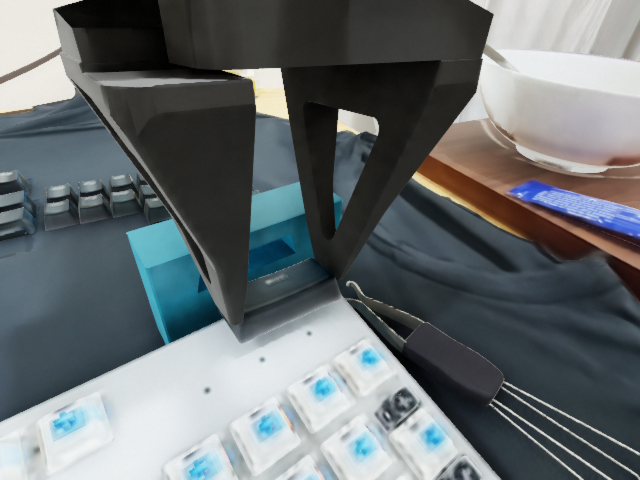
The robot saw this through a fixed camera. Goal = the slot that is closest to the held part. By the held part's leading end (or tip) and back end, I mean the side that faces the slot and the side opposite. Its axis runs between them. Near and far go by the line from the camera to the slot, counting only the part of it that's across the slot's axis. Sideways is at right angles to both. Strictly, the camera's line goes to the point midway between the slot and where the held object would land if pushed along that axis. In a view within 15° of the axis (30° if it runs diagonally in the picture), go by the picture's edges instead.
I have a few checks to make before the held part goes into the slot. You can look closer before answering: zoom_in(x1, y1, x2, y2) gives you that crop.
zoom_in(130, 150, 350, 370)
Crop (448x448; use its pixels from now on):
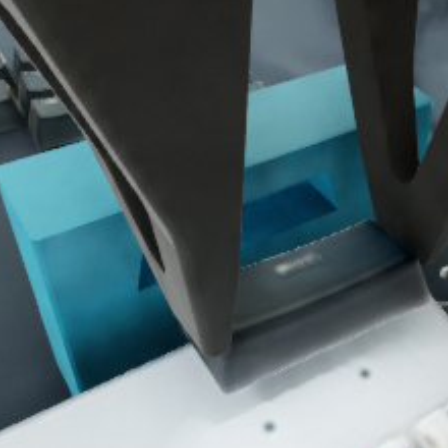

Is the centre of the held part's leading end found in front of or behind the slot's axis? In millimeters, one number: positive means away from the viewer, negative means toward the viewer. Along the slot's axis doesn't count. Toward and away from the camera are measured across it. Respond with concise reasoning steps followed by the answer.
Leading end at (285, 263), slot at (243, 226)
Gap along the axis ≈ 13.2 mm
Pushed straight in, it lands at (251, 224)
Its miss has a component of 3.4 px away from the viewer
Scale that way ≈ 3.63 px/mm
Offset = 3.4 / 3.63 = 0.9 mm
Answer: +0.9

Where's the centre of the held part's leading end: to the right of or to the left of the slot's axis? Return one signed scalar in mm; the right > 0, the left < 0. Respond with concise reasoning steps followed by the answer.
Leading end at (285, 263), slot at (243, 226)
Gap along the axis ≈ 13.2 mm
Pushed straight in, it lands at (251, 224)
Its miss has a component of 6.5 px to the right
Scale that way ≈ 5.27 px/mm
Offset = 6.5 / 5.27 = 1.2 mm
Answer: +1.2

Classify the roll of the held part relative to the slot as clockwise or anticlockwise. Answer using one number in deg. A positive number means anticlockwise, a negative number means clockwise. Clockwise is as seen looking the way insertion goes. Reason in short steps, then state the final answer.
Across its leading end, its midline runs from (177, 303) to (378, 228)
Matched to the slot, that would run from (177, 308) to (378, 224)
So it's rolled about 3° clockwise
Answer: -3

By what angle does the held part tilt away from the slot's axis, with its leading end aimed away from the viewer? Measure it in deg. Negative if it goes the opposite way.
+1
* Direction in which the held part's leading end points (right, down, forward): [-0.59, -0.49, 0.64]
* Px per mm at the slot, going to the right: 5.3
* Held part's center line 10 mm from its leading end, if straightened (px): (315, 296)
